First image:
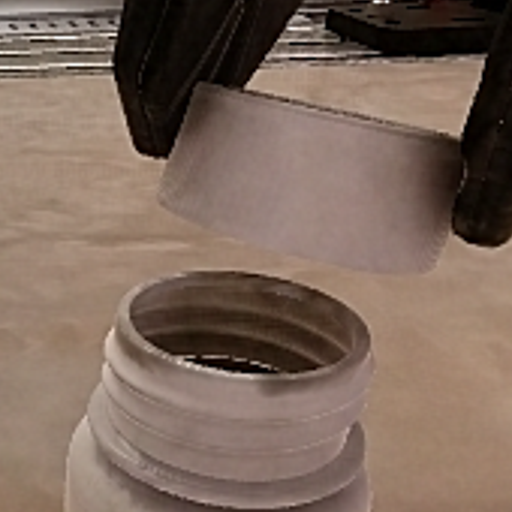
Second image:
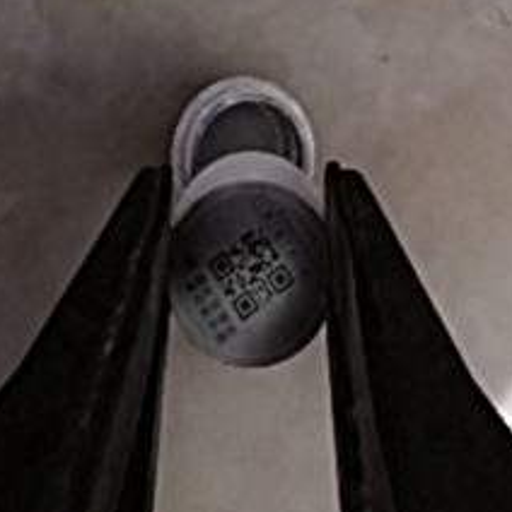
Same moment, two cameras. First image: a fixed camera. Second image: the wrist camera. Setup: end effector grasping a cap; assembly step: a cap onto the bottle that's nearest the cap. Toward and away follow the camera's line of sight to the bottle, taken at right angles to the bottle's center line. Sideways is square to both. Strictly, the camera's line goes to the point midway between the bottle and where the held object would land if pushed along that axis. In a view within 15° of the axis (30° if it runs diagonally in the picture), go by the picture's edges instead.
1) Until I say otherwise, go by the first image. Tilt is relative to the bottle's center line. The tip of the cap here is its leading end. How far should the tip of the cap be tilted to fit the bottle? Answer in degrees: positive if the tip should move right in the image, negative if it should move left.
+8.6°
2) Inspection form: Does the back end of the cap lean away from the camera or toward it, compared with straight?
The back end leans 11.8° away from the camera.
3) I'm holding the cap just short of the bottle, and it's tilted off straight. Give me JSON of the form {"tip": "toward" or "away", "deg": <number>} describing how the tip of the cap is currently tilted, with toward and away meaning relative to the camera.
{"tip": "toward", "deg": 11.8}
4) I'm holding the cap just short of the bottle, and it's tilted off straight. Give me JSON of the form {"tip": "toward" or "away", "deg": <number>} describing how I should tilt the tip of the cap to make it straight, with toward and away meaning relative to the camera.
{"tip": "away", "deg": 11.8}
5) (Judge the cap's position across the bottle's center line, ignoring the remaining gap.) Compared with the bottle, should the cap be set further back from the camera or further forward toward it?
Further forward
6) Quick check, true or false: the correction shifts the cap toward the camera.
True
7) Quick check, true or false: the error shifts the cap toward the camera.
False
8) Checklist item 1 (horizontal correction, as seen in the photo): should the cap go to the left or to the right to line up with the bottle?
Left
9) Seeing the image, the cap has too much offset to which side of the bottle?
The right
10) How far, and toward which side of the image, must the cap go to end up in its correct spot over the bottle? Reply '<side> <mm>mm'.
left 2.8mm
